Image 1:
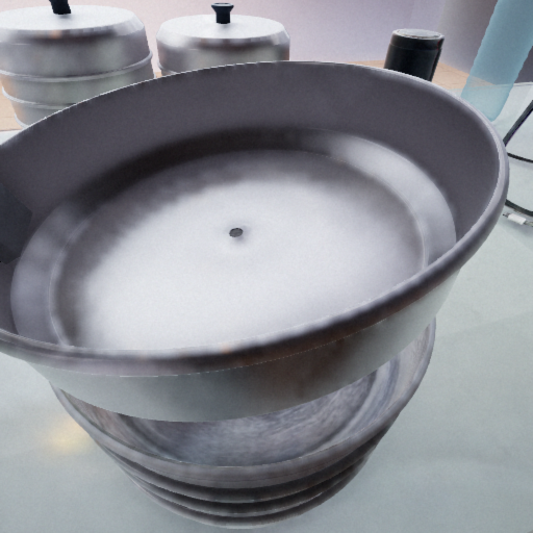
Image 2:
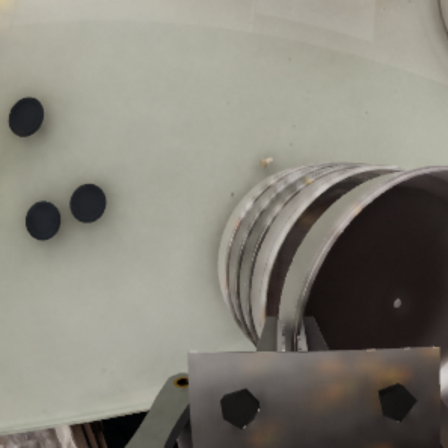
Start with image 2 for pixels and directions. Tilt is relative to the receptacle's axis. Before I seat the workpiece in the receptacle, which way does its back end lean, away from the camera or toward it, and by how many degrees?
Toward the camera, by 7 degrees.
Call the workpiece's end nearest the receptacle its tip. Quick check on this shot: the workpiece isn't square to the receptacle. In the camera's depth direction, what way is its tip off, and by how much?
Away from the camera, 7°
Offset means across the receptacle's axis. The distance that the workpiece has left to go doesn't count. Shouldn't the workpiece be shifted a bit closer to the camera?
No
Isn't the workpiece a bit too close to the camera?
Yes
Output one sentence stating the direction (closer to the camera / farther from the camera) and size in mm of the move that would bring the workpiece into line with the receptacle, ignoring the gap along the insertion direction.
Move it 2 mm farther from the camera.
